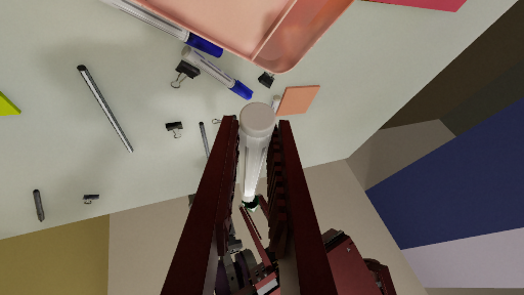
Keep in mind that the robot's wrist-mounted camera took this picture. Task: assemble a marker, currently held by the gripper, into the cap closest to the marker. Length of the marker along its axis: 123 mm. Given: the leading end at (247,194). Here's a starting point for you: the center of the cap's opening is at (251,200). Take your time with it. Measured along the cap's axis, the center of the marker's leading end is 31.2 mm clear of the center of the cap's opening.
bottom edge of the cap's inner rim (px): (251,208)
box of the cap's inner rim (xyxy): [244, 194, 258, 208]
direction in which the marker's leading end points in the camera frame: [-0.10, 0.44, 0.89]
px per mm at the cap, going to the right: 1.0
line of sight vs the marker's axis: 13 degrees
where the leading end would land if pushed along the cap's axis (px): (248,200)
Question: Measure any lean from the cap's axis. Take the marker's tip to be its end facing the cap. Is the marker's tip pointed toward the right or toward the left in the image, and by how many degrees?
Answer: Toward the left, 5°
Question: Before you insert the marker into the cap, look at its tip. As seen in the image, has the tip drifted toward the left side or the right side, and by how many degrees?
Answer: The left side, 5 degrees
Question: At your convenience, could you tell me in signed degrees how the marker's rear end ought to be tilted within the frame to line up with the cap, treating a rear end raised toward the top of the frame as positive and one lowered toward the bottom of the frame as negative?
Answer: -2°
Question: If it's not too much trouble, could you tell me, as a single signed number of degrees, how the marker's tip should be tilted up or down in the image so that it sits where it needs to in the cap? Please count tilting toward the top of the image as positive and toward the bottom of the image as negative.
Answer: +2°
